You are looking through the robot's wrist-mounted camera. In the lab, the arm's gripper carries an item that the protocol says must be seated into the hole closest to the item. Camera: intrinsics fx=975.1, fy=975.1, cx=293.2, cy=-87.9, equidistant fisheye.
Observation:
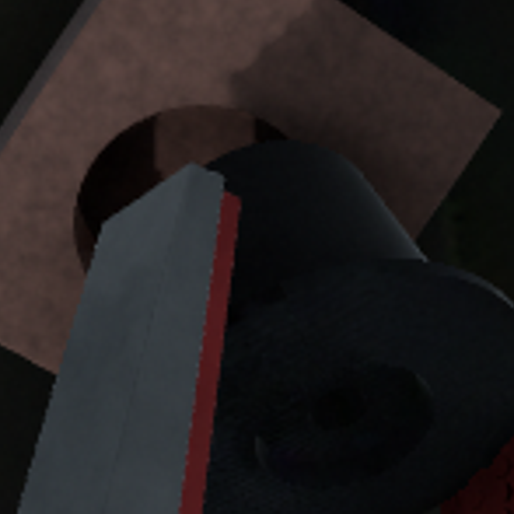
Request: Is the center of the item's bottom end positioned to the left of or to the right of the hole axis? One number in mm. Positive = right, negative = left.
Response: 10.2
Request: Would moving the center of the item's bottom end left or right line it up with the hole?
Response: left
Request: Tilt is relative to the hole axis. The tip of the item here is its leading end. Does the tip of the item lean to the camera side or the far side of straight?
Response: It leans to the camera side, by 15°.
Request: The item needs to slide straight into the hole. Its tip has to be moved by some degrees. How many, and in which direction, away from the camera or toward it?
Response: 15 degrees, away from the camera.
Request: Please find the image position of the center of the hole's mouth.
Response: (200, 226)
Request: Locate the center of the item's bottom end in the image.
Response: (269, 234)
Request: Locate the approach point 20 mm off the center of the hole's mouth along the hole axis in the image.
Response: (215, 272)
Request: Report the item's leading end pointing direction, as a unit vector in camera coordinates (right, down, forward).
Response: [-0.24, -0.30, 0.92]
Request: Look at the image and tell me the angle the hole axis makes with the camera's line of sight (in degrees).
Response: 22
